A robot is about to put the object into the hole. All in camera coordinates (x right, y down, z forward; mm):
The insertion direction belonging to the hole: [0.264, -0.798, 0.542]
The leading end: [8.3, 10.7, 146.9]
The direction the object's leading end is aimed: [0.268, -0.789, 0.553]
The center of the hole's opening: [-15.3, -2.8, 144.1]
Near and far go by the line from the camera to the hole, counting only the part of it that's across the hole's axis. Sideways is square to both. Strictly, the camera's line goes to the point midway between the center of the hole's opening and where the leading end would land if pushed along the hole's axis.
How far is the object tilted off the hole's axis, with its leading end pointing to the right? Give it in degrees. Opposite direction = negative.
0
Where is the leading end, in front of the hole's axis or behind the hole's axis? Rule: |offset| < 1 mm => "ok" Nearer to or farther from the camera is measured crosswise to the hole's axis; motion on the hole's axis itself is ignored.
Behind
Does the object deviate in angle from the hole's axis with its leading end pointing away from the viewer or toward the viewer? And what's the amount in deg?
1° away
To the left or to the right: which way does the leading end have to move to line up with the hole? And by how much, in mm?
26.7 mm left
